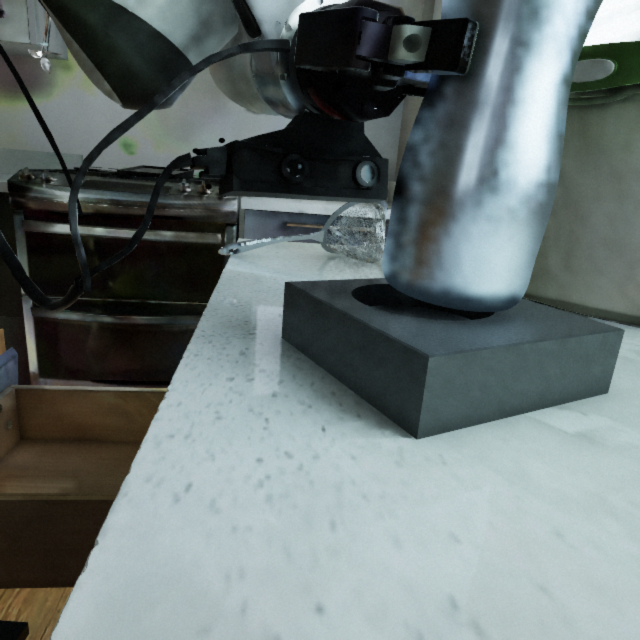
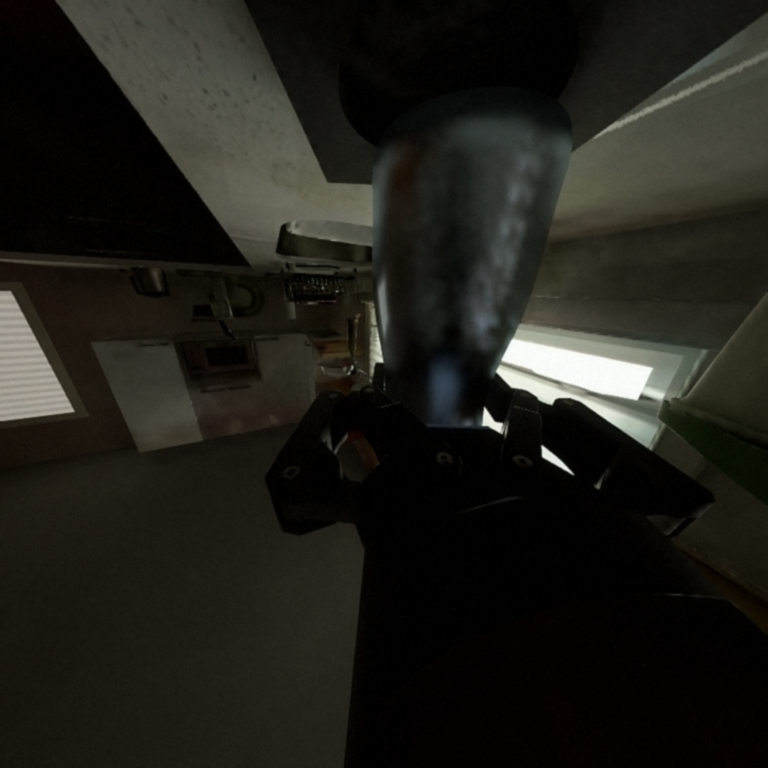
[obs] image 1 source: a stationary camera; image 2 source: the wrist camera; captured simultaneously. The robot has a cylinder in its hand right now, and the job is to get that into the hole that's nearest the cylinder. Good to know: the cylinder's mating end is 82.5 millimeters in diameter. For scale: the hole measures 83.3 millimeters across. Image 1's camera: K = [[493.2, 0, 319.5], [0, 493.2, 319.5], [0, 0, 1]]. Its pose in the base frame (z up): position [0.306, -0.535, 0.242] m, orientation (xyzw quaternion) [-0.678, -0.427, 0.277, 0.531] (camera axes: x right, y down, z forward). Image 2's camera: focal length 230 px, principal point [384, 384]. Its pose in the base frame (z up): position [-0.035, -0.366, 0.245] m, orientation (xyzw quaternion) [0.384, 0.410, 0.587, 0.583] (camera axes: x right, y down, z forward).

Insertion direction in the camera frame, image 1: [-0.08, 0.96, 0.28]
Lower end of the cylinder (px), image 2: [466, 141]
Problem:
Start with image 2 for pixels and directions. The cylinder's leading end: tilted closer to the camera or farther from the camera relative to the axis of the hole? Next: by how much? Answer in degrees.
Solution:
6° closer
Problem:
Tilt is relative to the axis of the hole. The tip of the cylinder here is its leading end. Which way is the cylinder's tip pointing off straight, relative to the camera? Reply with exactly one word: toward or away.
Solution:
toward
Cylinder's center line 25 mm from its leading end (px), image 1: [458, 248]
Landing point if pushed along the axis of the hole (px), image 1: [446, 301]
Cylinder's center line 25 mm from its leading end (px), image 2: [456, 211]
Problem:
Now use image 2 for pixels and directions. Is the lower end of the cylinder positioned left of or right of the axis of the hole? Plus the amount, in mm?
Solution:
10 mm right
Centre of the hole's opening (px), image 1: [421, 299]
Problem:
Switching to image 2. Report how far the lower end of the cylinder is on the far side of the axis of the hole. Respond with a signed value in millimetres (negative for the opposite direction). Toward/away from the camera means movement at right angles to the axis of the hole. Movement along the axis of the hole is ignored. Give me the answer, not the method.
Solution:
10
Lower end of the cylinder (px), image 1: [448, 290]
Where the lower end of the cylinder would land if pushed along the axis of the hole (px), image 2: [468, 119]
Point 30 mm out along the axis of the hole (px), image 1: [428, 249]
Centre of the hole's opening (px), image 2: [445, 104]
